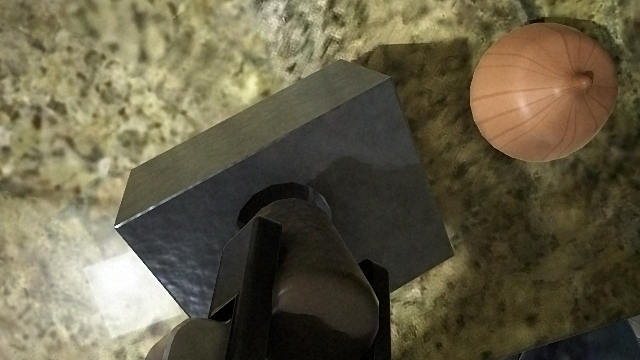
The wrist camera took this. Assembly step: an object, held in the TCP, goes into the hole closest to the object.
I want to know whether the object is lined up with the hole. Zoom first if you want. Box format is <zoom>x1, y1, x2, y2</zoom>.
<zoom>180, 120, 420, 360</zoom>
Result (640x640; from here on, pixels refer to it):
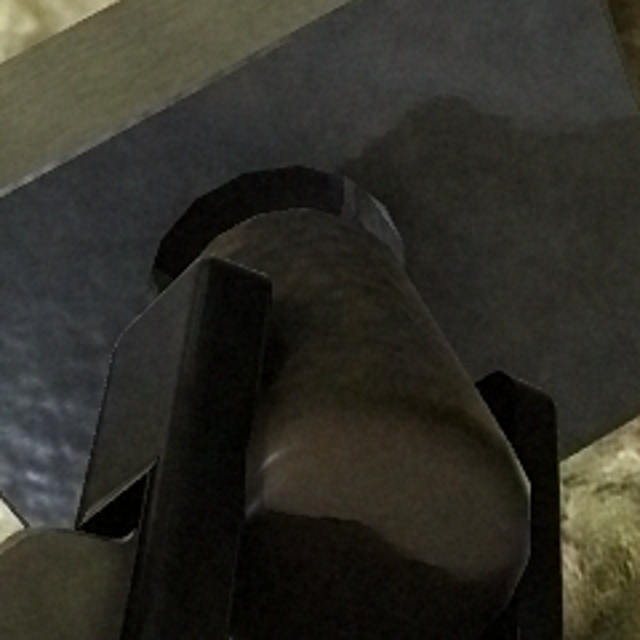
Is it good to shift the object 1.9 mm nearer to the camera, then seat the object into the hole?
Not yet. Swing the object's back end 2° to the right and 3° further from the camera, pivoting on its leading end. Then make that move, and push it straight in.
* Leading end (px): (287, 308)
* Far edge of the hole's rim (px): (325, 387)
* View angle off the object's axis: 29°
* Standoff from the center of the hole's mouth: 1.9 mm
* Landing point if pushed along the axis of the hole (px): (284, 301)
